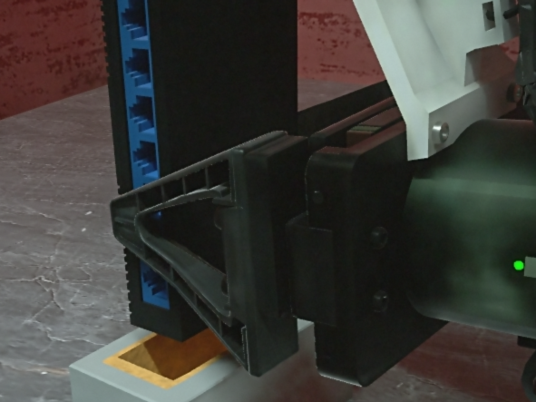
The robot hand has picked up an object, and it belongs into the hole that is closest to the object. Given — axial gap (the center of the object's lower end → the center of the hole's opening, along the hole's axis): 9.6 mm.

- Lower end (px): [216, 299]
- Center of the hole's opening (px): [208, 332]
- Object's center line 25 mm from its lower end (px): [213, 236]
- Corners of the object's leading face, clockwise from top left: [129, 323], [245, 263], [298, 276], [182, 342]
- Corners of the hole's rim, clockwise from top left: [116, 357], [236, 290], [294, 308], [174, 381]
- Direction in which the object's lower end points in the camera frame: [0.11, 0.88, 0.45]
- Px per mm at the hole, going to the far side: 1.2
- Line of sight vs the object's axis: 65°
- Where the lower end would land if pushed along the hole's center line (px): [217, 322]
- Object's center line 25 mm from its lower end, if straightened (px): [214, 237]

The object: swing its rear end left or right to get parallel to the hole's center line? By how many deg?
Right, 1°

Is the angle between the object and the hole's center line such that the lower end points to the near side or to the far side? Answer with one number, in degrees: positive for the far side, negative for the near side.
-1

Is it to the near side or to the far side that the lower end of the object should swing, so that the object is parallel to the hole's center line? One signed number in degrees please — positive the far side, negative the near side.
1

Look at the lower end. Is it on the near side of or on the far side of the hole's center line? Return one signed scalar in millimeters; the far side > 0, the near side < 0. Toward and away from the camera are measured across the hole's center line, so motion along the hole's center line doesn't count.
7.6

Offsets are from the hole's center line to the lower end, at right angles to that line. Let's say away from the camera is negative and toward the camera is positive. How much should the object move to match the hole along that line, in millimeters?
+7.6 mm
